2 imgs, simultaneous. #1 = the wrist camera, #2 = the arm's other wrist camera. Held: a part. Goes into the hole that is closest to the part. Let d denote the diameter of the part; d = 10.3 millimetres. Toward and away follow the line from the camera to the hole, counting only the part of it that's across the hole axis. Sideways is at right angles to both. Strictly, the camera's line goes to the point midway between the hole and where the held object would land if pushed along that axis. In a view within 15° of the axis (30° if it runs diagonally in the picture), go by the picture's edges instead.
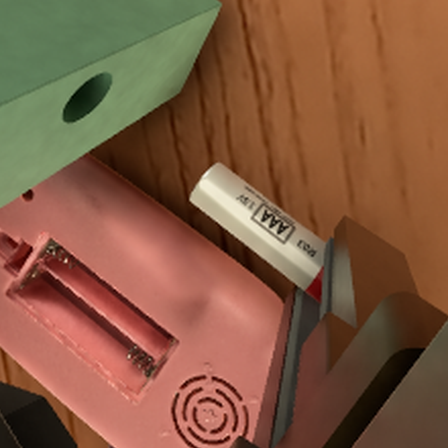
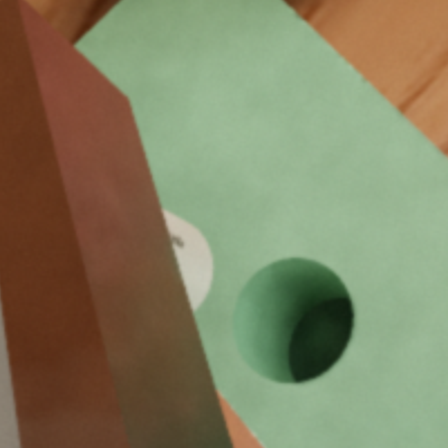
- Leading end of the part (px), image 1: (204, 180)
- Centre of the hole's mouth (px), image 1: (88, 97)
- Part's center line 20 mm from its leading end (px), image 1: (276, 236)
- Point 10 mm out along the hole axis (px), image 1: (120, 123)
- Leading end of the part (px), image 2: (164, 272)
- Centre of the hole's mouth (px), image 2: (292, 319)
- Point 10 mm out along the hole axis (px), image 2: (265, 301)
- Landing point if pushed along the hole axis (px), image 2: (274, 338)
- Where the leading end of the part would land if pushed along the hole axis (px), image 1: (91, 88)
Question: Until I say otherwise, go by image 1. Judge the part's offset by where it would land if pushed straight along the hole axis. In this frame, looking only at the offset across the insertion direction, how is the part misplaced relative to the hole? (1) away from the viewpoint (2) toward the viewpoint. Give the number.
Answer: 2
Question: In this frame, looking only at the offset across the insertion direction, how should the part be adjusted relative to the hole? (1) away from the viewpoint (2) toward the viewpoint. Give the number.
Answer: 1
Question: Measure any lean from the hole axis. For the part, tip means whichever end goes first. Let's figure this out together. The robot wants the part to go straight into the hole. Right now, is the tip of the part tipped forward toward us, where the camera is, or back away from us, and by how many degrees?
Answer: Back away from us, 3 degrees.
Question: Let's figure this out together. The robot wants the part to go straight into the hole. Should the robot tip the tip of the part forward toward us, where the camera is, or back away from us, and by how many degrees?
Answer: Forward toward us, 3 degrees.
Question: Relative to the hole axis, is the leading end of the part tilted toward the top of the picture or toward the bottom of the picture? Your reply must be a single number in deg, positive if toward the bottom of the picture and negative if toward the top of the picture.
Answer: +1
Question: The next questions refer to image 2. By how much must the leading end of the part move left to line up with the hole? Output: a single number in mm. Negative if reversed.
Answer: -2
